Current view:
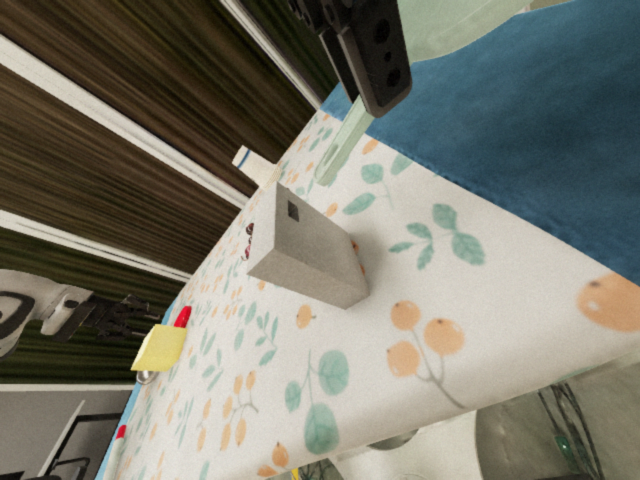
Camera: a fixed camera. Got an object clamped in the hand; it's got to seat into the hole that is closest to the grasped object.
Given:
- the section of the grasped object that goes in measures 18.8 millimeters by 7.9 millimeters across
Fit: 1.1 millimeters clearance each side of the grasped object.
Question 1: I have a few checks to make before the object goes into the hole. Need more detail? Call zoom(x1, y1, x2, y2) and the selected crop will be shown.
zoom(250, 90, 420, 260)
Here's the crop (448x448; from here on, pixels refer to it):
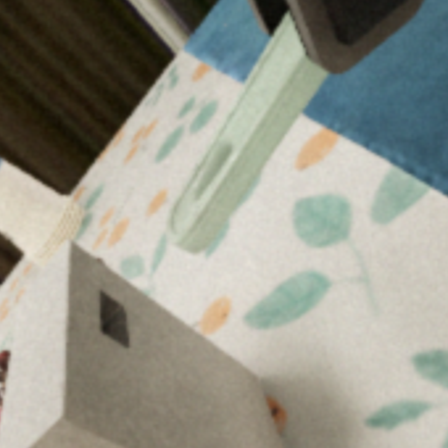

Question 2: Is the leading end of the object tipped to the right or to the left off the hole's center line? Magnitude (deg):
Right, 10°

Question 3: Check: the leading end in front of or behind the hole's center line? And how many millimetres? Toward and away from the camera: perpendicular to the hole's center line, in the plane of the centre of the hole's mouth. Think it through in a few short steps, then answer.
Leading end at [178, 242], hole at [114, 318]
Gap along the axis ≈ 27.7 mm
Pushed straight in, it lands at [113, 310]
Its miss has a component of 5.4 px away from the viewer
Scale that way ≈ 1.46 px/mm
Offset = 5.4 / 1.46 = 3.7 mm
So: Behind, 3.7 mm

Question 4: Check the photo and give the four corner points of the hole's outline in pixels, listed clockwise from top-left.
[99, 289], [125, 307], [130, 350], [101, 331]

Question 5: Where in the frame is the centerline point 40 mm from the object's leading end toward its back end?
[274, 97]

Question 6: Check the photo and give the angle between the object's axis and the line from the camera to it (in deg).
71°

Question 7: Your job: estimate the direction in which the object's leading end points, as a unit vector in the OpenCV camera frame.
[-0.54, 0.65, 0.53]

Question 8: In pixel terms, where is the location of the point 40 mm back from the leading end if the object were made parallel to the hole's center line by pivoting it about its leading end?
[297, 119]
